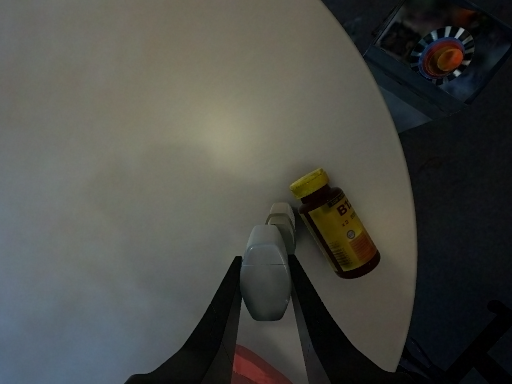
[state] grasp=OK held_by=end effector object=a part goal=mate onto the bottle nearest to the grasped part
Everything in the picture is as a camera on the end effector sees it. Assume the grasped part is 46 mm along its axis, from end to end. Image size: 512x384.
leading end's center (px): (266, 254)
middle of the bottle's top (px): (278, 249)
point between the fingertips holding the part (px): (263, 259)
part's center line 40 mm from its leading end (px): (265, 279)
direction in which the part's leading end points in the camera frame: [0.05, -0.10, 0.99]
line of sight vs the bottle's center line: 20 deg
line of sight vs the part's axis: 20 deg
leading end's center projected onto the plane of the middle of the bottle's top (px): (266, 252)
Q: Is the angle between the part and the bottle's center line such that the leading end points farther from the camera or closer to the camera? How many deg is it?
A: farther, 1 deg
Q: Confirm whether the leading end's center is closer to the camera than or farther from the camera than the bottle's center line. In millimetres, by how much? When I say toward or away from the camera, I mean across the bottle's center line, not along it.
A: farther, 3.9 mm
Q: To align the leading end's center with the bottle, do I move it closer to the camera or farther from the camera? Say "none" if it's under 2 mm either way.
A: closer
